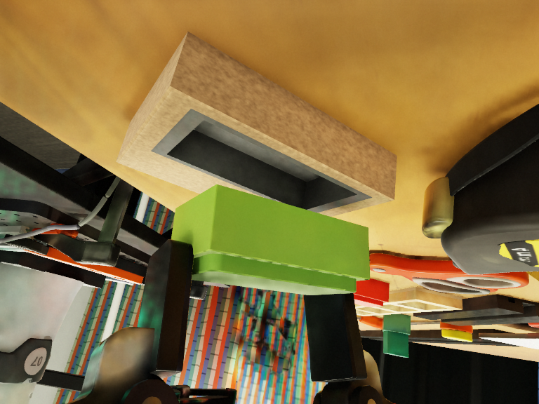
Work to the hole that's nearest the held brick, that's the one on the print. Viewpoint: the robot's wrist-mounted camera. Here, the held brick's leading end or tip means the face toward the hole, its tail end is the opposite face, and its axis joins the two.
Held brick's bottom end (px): [274, 218]
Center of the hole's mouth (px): [263, 174]
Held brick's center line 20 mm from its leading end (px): [271, 273]
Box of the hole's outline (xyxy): [166, 119, 357, 211]
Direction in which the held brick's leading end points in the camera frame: [0.06, -0.94, 0.33]
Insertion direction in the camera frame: [0.17, -0.92, 0.36]
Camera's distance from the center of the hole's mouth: 14.1 cm
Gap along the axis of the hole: 16 mm
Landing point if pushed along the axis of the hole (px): [282, 178]
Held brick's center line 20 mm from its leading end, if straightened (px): [265, 272]

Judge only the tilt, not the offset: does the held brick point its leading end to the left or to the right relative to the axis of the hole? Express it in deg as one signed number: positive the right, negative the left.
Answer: -6

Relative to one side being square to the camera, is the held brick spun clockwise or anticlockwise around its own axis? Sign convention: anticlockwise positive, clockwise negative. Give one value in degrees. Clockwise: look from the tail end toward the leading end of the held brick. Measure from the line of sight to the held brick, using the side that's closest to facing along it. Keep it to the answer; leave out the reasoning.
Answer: -34

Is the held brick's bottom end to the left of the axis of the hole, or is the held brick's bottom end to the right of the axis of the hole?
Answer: Right

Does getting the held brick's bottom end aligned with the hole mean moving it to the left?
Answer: Yes

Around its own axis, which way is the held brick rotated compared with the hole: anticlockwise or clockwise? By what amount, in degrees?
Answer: Clockwise, 1°

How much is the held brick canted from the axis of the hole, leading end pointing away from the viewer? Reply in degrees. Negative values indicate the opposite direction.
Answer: -1
